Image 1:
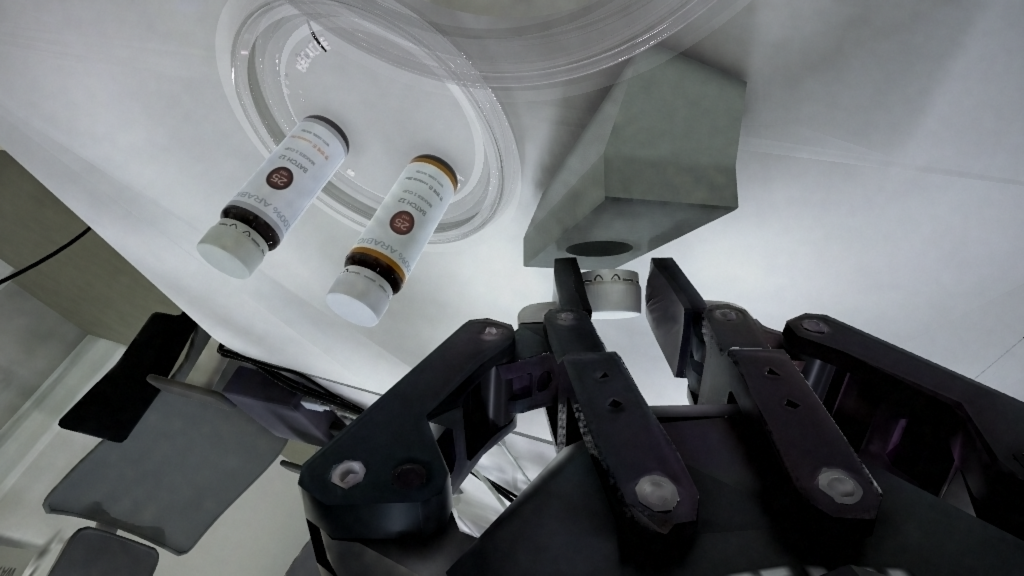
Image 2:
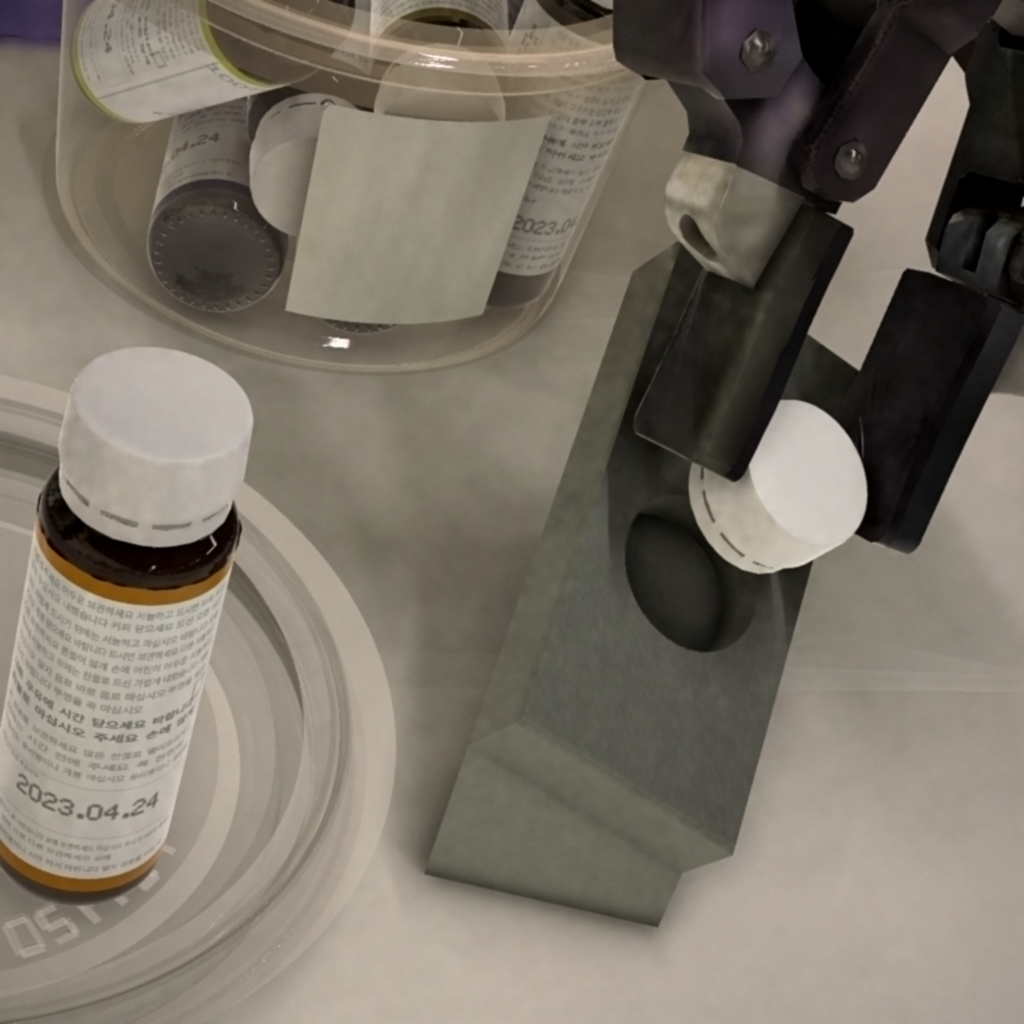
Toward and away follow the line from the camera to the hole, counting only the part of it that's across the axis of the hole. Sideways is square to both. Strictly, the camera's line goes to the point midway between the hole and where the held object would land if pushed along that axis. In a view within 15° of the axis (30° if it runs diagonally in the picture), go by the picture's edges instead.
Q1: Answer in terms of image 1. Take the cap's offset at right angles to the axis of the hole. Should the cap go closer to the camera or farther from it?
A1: Farther
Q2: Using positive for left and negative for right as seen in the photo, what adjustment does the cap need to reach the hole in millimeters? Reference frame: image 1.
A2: +2.3 mm
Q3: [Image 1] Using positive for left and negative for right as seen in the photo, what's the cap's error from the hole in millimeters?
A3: -2.3 mm
